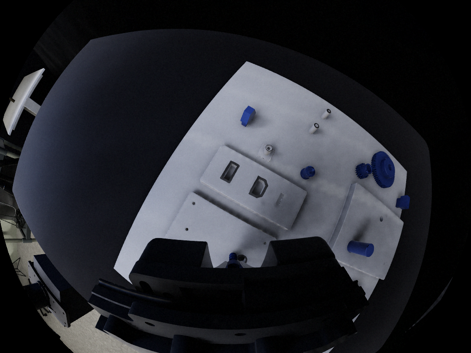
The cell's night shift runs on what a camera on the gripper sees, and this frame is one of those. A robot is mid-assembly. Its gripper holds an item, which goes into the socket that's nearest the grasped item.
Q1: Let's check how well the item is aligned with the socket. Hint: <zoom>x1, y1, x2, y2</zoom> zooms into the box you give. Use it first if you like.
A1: <zoom>190, 210, 290, 310</zoom>
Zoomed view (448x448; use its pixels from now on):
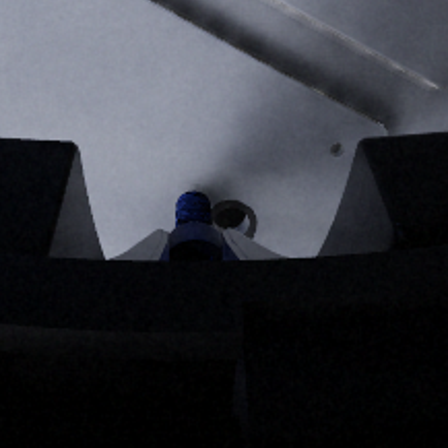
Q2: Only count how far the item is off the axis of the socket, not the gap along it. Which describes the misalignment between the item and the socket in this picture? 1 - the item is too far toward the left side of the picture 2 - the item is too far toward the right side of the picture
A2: 1
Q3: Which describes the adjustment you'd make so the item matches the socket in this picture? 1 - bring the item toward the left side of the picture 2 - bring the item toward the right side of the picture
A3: 2
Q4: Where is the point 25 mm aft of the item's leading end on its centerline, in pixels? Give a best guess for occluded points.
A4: [195, 257]
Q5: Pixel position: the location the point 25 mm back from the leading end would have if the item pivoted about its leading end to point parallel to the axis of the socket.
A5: [195, 235]
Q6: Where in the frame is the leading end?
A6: [193, 204]
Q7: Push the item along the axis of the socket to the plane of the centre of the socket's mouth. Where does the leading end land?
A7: [193, 203]
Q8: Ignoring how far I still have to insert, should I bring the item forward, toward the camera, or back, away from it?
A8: I should bring it back.
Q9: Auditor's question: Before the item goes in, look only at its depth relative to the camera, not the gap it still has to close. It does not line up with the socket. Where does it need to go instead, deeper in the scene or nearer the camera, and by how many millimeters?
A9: Deeper in the scene, 7 mm
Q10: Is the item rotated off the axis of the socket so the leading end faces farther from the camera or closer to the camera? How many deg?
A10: Closer, 11.9°
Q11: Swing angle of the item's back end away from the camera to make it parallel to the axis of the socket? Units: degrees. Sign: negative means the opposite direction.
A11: -11.9
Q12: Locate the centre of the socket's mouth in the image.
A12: [231, 224]
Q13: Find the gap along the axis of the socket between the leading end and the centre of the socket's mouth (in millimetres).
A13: 1 mm
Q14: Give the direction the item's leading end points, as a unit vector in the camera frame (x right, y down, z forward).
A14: [-0.03, -0.01, 1.00]
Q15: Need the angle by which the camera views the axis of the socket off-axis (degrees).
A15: 17.7°
